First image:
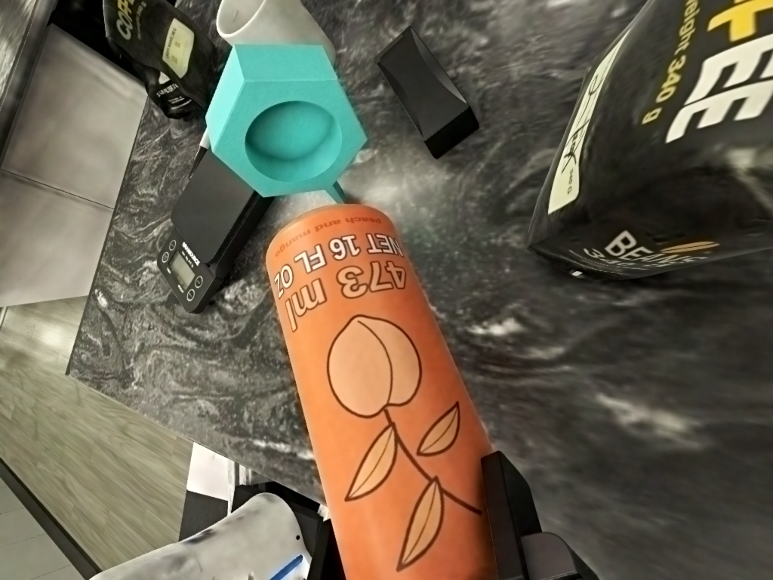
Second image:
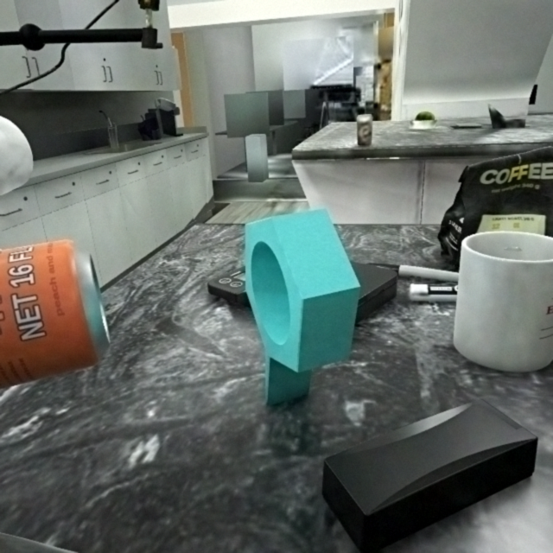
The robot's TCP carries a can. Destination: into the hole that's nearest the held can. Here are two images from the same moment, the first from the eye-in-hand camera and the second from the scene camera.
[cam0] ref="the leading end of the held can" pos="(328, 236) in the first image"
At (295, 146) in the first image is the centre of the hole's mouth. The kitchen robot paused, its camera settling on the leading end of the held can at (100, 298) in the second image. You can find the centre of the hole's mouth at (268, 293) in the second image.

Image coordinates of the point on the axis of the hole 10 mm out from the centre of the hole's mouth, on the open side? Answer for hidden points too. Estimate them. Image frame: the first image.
(299, 156)
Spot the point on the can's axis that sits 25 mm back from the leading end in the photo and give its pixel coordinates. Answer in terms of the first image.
(342, 277)
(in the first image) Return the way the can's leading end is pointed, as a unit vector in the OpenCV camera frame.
[-0.34, -0.86, 0.37]
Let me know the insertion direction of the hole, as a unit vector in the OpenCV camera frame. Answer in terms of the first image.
[-0.34, -0.85, 0.40]
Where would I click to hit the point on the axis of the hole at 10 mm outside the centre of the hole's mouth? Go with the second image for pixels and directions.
(254, 296)
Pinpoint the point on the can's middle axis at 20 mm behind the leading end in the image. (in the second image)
(59, 307)
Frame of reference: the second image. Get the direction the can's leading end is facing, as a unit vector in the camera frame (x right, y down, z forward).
[0.93, -0.20, 0.32]
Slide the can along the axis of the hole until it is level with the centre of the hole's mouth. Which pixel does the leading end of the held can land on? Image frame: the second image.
(274, 265)
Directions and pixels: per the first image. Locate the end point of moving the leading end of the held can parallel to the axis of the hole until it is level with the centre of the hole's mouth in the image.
(285, 112)
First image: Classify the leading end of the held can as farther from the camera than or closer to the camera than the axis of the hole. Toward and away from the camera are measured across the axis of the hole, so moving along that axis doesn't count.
Closer
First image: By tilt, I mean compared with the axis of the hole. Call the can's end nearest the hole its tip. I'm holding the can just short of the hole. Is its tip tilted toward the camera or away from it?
Toward the camera.
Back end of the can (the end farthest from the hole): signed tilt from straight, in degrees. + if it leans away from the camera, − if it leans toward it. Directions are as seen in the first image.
2°
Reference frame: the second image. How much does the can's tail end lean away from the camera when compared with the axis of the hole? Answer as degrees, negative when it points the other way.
1
